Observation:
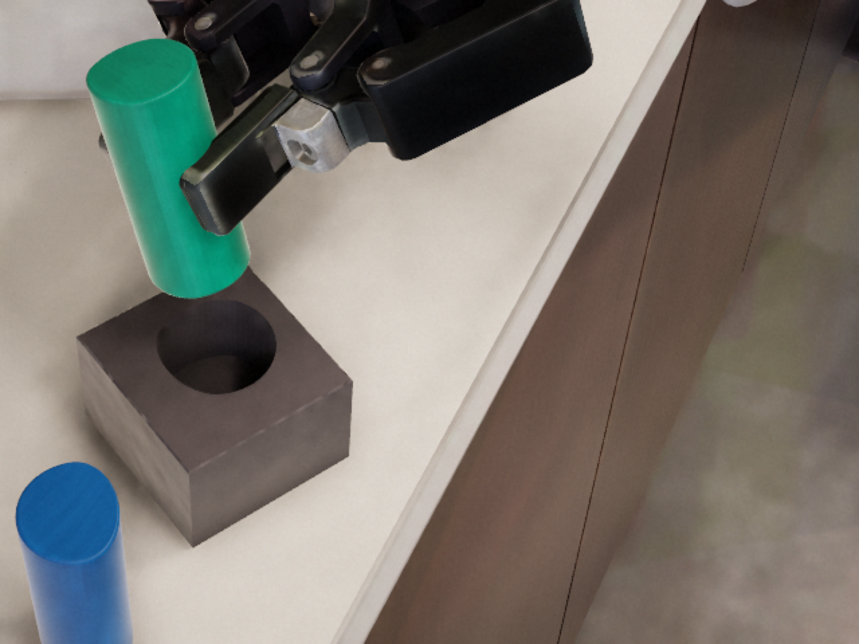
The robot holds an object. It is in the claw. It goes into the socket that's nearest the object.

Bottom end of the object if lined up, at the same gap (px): (214, 267)
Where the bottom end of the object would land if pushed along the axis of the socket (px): (203, 342)
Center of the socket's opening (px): (216, 345)
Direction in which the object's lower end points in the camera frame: [0.16, 0.74, 0.66]
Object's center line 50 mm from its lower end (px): (153, 112)
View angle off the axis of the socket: 38°
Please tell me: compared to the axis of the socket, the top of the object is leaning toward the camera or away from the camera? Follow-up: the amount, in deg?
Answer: Away, 11°
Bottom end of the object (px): (200, 265)
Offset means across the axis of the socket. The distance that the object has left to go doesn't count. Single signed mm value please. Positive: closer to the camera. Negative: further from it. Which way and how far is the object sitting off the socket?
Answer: -1.1
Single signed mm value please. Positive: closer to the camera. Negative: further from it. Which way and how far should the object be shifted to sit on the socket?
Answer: 1.1
